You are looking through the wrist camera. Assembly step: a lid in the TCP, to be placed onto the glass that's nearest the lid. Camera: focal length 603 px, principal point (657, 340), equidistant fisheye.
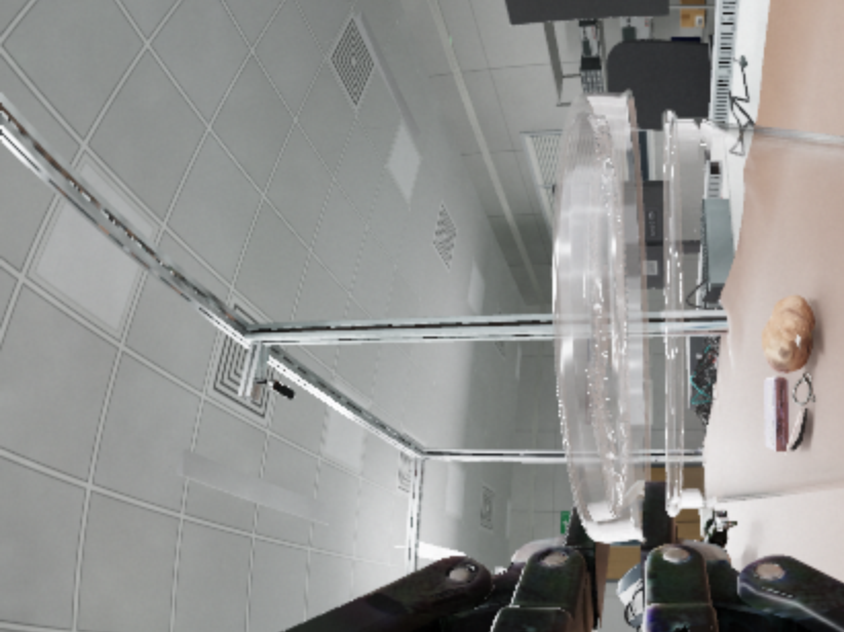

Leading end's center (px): (642, 315)
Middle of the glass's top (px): (663, 314)
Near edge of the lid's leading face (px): (628, 316)
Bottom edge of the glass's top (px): (667, 507)
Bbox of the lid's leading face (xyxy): [625, 88, 652, 543]
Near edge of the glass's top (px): (662, 313)
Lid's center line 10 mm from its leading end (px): (598, 317)
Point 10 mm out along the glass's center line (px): (623, 314)
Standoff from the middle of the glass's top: 4.8 mm
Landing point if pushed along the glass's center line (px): (663, 315)
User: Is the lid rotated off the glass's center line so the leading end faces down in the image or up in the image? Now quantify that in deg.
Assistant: 1.1° up
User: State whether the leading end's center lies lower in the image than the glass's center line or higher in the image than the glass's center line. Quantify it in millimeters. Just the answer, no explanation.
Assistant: 0.3 mm lower
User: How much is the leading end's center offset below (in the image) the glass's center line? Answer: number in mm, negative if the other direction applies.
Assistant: 0.3
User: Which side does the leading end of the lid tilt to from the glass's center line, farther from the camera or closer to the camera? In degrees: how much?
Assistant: 0.0°
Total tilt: 1.1°
